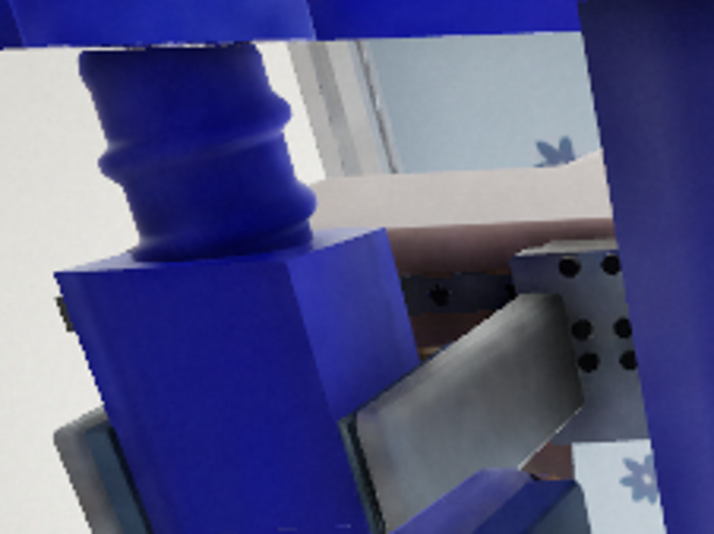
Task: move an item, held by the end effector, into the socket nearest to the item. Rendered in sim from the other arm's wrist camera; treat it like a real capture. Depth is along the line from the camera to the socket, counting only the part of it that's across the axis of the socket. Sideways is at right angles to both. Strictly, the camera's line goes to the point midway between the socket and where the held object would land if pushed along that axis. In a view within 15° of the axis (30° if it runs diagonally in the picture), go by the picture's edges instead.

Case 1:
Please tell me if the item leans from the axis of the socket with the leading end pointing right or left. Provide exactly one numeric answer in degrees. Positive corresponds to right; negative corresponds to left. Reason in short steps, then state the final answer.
Leading end at [169, 47]
50 mm back along its center line: [284, 416]
If it were straight, that would be at [280, 416]
The difference has a component of 3.9 px right
At about 7.7 px/mm, that's 3.9 / 7.7 = 0.5 mm
Its back end leans asin(0.5 / 50) = 1° that way, so its leading end points left
So: -1
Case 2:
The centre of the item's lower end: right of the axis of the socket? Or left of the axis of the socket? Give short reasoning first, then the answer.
Leading end at [169, 47], socket at [178, 43]
Gap along the axis ≈ 0.5 mm
Pushed straight in, it lands at [167, 44]
Its miss has a component of 10.2 px left
Scale that way ≈ 8.95 px/mm
Offset = 10.2 / 8.95 = 1.1 mm
So: left
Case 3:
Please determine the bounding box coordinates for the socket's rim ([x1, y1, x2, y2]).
[63, 40, 284, 47]
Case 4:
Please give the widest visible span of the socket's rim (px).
221
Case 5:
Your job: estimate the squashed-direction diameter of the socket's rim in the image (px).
3
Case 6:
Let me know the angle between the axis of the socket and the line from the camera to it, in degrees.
89
